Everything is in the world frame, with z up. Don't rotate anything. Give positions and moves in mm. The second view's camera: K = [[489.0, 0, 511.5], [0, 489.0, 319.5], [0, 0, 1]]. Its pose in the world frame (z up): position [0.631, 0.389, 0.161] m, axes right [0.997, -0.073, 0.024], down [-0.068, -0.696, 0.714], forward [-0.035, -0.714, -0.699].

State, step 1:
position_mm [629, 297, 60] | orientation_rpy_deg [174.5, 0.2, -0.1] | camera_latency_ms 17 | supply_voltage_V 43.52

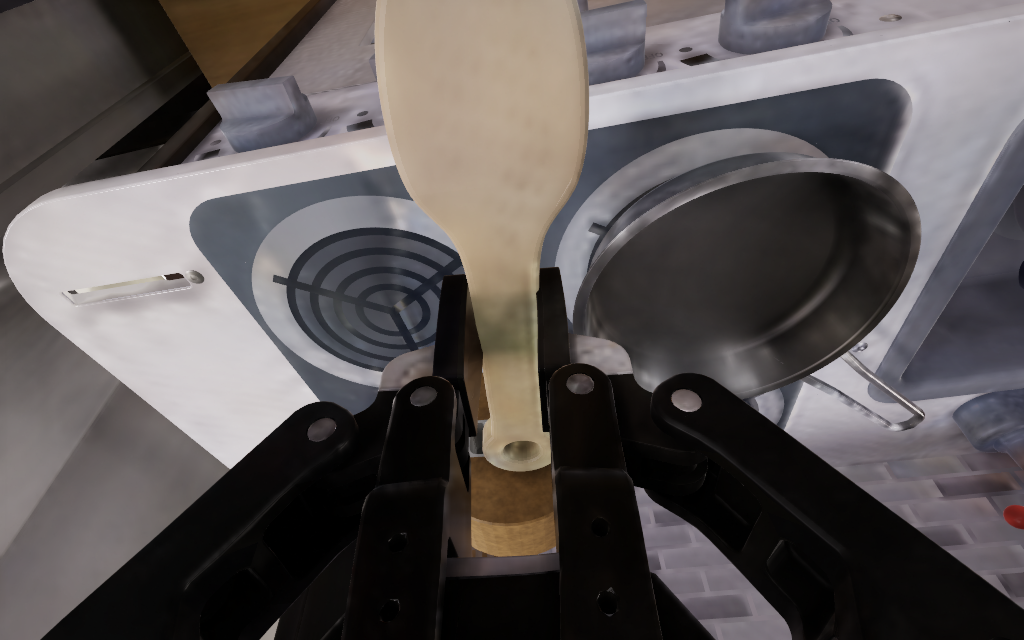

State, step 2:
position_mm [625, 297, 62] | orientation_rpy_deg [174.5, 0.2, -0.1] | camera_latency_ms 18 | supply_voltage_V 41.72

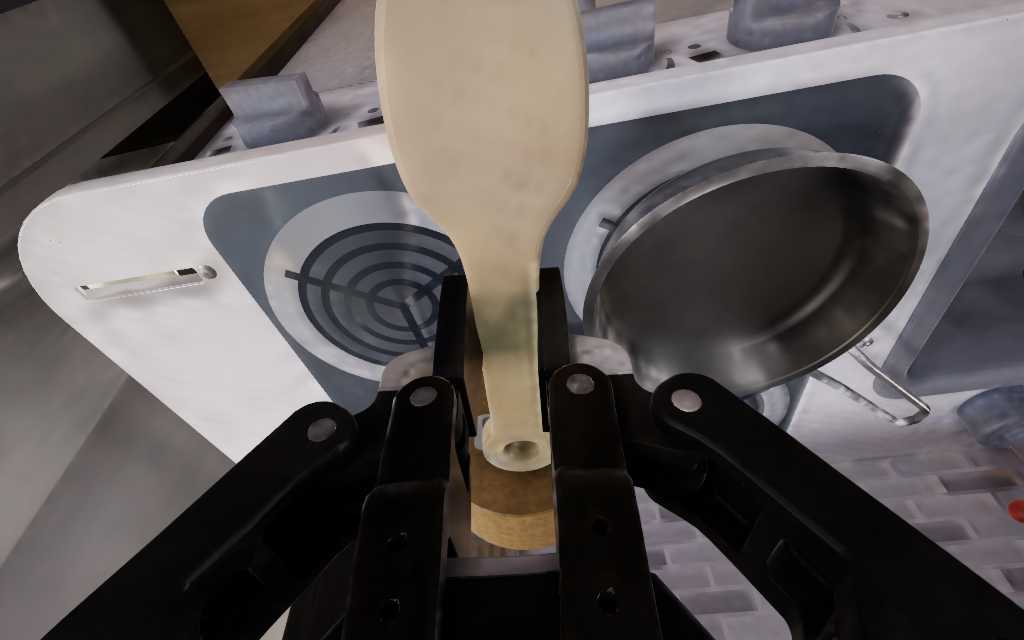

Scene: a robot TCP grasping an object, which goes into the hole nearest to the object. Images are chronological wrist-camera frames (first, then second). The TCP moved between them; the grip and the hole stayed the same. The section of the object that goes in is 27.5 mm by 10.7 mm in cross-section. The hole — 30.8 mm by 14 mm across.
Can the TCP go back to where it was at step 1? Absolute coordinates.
[629, 297, 60]
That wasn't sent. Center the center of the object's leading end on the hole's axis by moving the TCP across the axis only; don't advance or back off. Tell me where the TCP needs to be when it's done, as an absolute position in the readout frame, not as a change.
[624, 297, 48]
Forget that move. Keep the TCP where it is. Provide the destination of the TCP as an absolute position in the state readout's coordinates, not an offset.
[625, 297, 62]
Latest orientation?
[174.5, 0.2, -0.1]
